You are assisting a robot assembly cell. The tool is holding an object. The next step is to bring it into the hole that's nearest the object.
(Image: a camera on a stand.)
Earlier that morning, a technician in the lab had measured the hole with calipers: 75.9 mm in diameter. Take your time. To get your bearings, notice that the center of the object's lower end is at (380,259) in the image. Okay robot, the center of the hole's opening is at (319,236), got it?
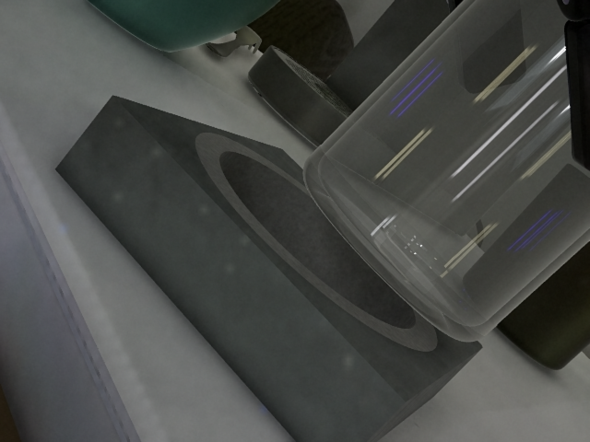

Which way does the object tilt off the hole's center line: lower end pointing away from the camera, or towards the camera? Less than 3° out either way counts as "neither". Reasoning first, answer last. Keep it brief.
If it were straight, the object would be seen about 79° from end-on
It's seen about 84° from end-on
Its upper end leans 84 - 79 = 5° away from the camera, so its lower end points towards the camera
Final answer: Towards
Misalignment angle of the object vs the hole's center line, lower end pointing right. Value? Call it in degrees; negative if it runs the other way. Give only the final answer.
-3
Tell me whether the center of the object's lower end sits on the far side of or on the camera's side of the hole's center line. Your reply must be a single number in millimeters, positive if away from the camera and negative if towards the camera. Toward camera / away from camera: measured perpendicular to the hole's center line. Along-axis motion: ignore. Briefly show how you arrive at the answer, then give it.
Lower end at (380,259), hole at (319,236)
Gap along the axis ≈ 5.9 mm
Pushed straight in, it lands at (367,273)
Its miss has a component of 4.9 px away from the camera
Scale that way ≈ 0.71 px/mm
Offset = 4.9 / 0.71 = 6.9 mm
Final answer: 6.9
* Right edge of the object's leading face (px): (461,341)
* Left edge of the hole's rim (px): (226,151)
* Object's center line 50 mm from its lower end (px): (503,141)
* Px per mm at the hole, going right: 3.4
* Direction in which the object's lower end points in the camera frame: [-0.70, 0.70, 0.15]
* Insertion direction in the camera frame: [-0.65, 0.73, 0.22]
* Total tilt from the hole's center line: 5°
